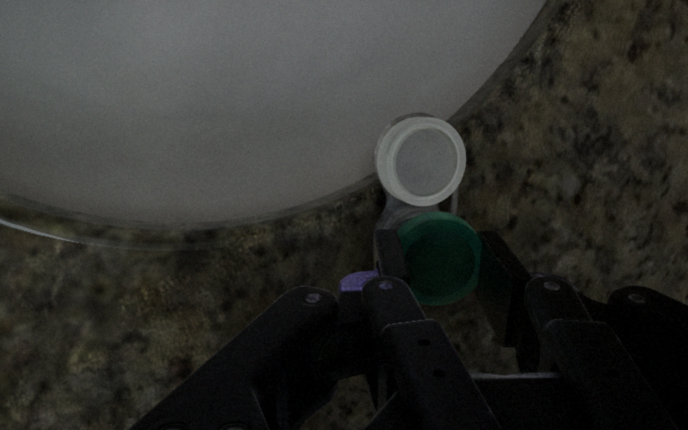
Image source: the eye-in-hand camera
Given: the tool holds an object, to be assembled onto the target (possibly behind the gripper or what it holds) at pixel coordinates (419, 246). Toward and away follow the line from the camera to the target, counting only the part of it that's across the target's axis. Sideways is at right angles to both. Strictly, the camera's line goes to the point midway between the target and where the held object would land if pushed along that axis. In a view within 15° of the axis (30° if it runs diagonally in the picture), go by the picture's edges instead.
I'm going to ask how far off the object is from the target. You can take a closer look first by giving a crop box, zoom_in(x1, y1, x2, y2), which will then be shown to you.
zoom_in(350, 190, 530, 370)
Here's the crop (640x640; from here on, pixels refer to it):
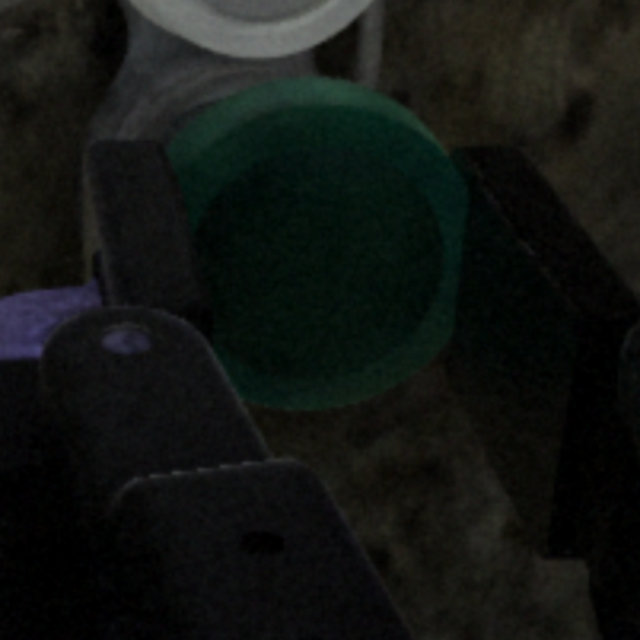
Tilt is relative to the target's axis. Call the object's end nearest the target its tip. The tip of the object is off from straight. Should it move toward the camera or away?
toward
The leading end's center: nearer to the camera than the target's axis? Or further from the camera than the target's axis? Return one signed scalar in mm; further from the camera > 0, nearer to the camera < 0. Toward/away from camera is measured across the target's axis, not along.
0
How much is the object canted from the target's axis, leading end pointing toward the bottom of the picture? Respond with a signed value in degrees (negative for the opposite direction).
-15
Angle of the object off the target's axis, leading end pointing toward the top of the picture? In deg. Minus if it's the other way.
15
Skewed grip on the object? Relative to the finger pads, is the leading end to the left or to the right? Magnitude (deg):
0°
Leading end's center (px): (297, 225)
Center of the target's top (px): (247, 201)
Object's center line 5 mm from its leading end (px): (307, 247)
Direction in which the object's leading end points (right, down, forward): [-0.01, -0.33, 0.94]
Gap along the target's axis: 10 mm
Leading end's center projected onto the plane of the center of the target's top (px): (251, 197)
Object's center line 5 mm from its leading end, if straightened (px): (322, 240)
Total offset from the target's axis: 1 mm
